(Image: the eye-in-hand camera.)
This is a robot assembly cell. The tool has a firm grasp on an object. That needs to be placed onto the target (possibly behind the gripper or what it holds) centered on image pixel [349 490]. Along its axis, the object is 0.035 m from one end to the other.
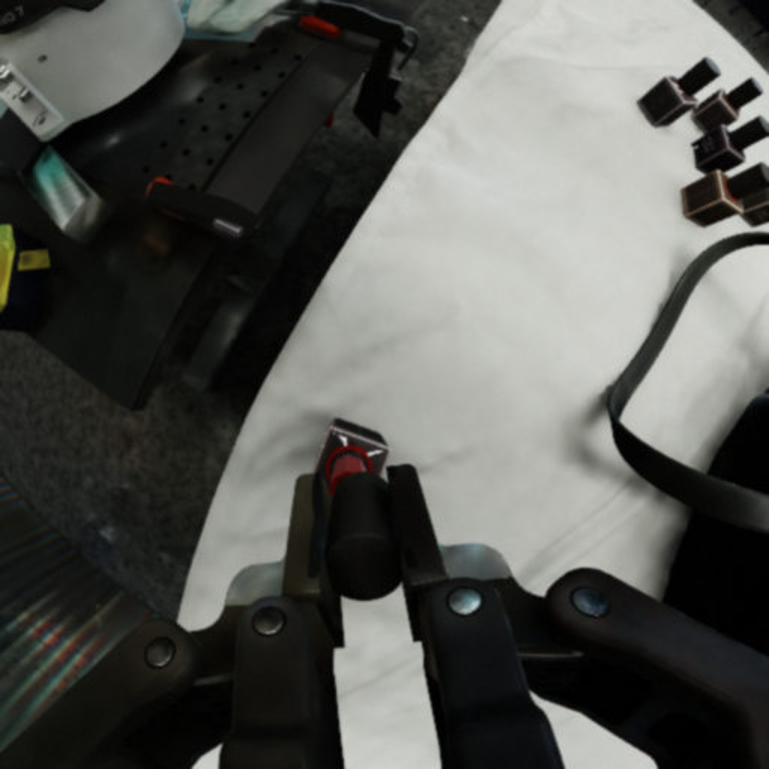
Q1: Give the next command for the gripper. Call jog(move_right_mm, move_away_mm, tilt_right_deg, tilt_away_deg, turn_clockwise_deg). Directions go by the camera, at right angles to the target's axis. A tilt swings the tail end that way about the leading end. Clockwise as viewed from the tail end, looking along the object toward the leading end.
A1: jog(-3.8, 1.1, 3, -7, 0)
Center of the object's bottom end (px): (363, 499)
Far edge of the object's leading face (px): (365, 525)
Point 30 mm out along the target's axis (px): (351, 524)
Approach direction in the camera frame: [-0.10, -0.01, 0.99]
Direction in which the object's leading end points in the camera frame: [-0.06, -0.14, 0.99]
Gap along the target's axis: 13.9 mm
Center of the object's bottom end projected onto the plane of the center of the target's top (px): (360, 486)
